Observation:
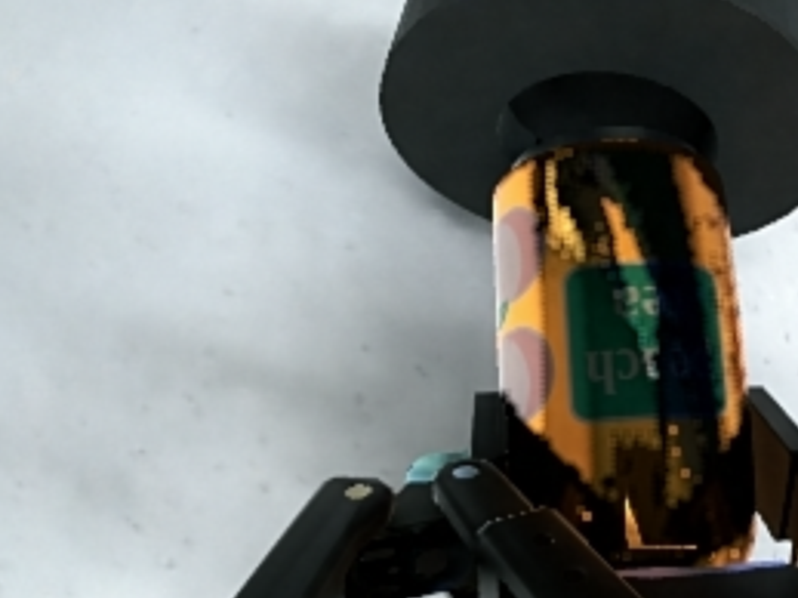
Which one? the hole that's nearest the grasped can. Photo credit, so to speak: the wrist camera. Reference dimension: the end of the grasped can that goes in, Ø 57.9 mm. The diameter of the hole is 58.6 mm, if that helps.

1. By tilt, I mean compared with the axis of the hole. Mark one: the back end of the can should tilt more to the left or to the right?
left
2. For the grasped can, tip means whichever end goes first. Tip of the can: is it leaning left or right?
Left.
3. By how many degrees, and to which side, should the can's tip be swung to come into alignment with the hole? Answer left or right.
9 degrees, right
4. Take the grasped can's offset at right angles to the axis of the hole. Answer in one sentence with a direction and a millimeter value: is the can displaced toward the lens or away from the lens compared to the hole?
It is displaced 2.8 mm toward the lens.
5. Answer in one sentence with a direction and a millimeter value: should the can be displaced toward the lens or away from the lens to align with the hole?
It should be displaced 2.8 mm away from the lens.
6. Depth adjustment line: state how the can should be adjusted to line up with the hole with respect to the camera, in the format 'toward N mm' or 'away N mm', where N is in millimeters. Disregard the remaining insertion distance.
away 2.8 mm
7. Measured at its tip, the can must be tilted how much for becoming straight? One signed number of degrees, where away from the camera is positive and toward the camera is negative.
+8°
